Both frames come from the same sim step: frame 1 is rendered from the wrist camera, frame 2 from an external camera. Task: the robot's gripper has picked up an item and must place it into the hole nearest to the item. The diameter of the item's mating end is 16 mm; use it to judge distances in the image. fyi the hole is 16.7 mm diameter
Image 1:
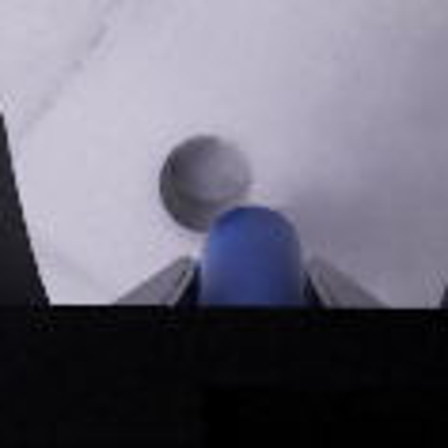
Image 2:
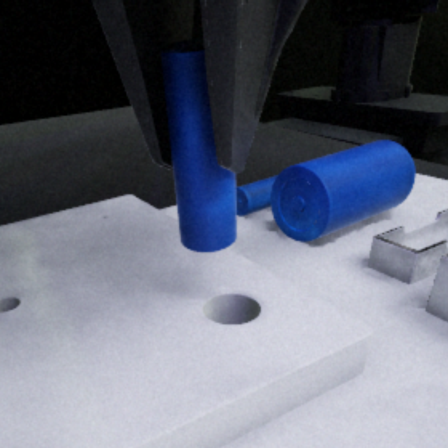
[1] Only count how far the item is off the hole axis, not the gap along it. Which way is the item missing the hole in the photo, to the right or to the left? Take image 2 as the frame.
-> It's missing it to the left.

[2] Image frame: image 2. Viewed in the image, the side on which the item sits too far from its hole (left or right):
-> Left

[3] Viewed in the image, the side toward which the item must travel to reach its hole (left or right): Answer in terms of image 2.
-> Right

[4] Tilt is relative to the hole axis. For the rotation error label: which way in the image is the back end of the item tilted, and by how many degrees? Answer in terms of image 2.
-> Left, 2.3°

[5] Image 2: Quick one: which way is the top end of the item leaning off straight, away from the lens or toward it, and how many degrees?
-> Toward the lens, 5.1°

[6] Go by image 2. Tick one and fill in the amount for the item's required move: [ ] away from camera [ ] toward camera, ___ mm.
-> Toward camera, 6 mm

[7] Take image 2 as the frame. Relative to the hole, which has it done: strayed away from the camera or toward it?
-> away
